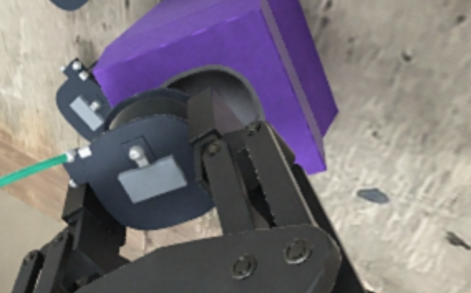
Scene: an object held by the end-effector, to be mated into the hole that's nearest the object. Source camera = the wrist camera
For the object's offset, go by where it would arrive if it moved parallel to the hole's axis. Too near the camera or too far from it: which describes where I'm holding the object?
Too near the camera.
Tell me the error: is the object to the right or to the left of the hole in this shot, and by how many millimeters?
To the left, 13.5 millimeters
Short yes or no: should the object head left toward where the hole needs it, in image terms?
No
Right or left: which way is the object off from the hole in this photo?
It's off to the left.
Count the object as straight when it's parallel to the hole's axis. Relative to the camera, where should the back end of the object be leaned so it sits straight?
Away from the camera
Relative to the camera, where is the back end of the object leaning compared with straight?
Toward the camera
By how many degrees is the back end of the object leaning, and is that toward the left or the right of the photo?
4°, toward the right.
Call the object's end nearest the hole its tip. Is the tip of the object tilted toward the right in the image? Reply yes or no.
no
